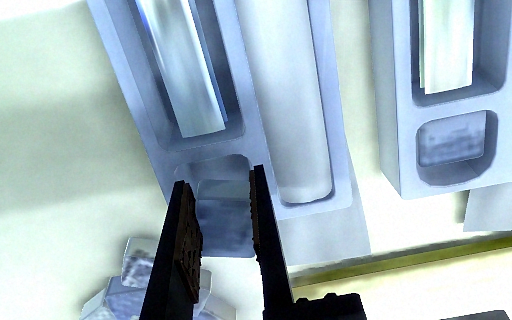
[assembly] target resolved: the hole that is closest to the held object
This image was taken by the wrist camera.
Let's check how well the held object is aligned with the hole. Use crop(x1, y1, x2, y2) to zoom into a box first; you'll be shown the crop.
crop(130, 110, 310, 290)
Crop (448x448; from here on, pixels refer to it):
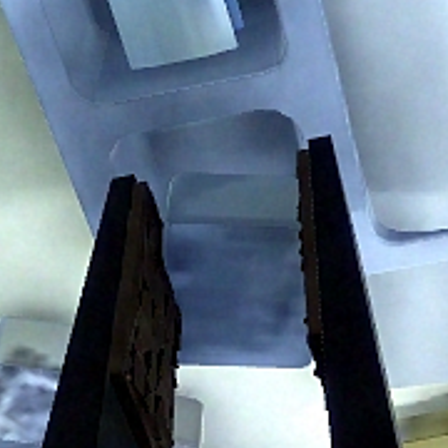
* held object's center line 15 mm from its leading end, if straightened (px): (243, 295)
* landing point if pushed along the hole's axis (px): (245, 198)
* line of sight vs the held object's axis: 36°
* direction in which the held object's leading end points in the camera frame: [-0.03, -0.49, 0.87]

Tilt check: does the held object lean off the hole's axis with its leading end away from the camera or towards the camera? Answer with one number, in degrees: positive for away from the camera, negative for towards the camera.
3
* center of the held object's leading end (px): (244, 242)
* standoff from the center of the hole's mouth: 0.0137 m
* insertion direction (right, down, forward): [-0.04, -0.54, 0.84]
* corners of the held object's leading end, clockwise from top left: (171, 167), (323, 173), (311, 311), (170, 306)

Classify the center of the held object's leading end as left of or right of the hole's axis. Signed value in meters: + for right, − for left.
0.0052
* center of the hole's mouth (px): (218, 198)

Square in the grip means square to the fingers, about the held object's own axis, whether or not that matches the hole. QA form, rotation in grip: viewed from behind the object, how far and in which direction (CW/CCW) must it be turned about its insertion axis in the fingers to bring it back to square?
16° CCW

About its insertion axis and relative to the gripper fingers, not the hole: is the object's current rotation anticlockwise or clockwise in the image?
clockwise
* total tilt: 3°
